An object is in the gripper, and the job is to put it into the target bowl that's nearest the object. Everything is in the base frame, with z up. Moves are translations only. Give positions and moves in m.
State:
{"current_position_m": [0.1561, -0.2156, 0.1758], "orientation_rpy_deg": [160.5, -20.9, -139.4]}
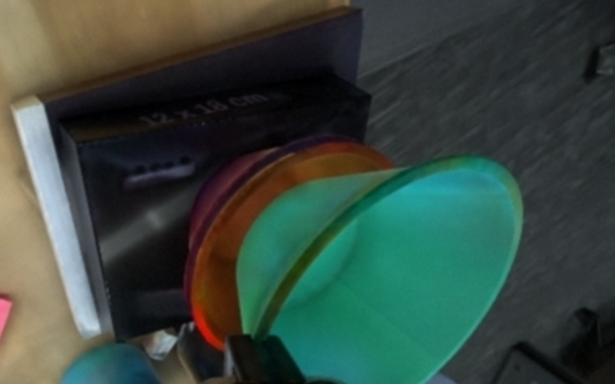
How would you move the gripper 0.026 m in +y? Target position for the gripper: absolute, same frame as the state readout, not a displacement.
[0.1561, -0.1896, 0.1758]
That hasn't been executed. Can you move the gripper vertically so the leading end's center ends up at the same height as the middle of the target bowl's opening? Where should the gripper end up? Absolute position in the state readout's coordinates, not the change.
[0.1561, -0.2156, 0.1632]
